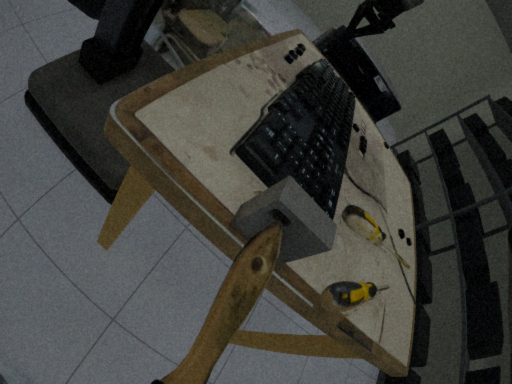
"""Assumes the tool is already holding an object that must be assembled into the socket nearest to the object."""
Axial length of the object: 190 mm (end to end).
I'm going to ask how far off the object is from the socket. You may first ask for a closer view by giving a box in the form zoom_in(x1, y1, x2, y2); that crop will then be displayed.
zoom_in(210, 150, 340, 280)
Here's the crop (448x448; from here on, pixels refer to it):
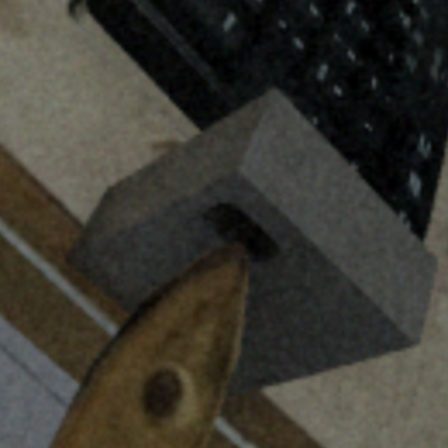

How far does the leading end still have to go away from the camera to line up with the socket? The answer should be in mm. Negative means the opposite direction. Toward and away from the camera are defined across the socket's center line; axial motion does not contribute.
10

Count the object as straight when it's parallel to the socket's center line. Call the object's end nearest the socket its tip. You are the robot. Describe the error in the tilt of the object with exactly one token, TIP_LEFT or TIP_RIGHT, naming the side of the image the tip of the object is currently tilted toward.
TIP_RIGHT

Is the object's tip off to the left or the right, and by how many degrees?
The right, 3°

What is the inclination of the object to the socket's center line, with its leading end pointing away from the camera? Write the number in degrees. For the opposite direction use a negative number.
-3

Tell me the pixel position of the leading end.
[235, 247]

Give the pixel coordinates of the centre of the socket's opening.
[241, 233]

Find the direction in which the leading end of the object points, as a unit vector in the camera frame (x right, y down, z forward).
[0.42, -0.66, 0.62]

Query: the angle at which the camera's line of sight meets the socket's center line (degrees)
51°

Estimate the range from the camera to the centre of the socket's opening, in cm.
16.8 cm

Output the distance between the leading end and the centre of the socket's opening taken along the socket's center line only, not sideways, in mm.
12 mm

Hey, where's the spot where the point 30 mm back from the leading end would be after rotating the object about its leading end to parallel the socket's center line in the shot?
[174, 384]

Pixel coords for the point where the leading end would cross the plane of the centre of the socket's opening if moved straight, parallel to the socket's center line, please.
[254, 202]
